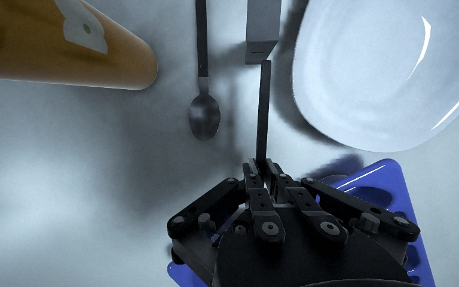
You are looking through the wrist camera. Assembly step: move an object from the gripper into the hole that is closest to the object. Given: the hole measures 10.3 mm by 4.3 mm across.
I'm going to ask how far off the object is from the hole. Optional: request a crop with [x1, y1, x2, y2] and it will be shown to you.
[230, 10, 330, 110]
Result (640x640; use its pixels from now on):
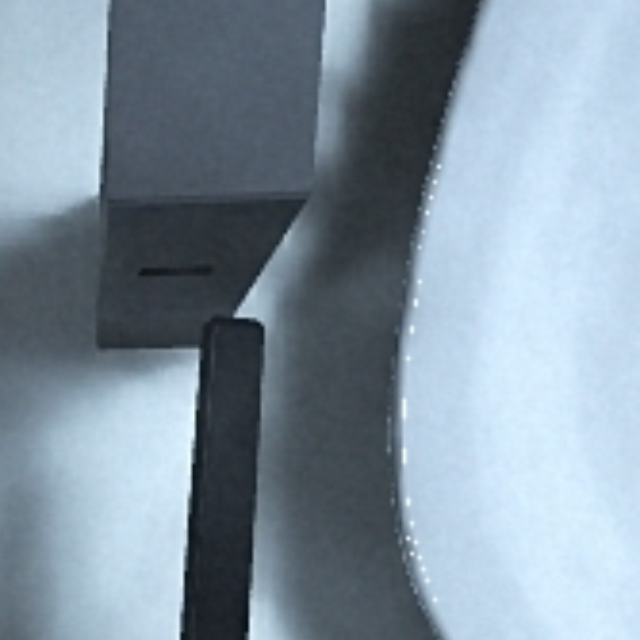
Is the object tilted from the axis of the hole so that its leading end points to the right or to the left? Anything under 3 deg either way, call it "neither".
neither
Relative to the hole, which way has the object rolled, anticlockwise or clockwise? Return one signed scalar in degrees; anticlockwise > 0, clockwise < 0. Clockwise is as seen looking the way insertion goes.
-25
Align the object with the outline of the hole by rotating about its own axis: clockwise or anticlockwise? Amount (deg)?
Anticlockwise, 25 deg
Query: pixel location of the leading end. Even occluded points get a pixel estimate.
[234, 317]
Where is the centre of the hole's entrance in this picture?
[177, 271]
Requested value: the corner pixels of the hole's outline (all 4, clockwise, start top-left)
[140, 268], [217, 265], [213, 274], [138, 276]
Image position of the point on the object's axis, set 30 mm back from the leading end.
[219, 549]
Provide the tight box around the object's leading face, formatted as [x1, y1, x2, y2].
[201, 312, 267, 322]
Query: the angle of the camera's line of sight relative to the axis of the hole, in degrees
76 deg
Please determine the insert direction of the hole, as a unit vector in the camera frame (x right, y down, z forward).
[-0.01, -0.96, -0.29]
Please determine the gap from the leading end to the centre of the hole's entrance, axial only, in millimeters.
6.7 mm
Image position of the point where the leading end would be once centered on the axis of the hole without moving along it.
[175, 325]
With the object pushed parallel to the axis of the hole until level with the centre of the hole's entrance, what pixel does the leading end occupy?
[237, 261]
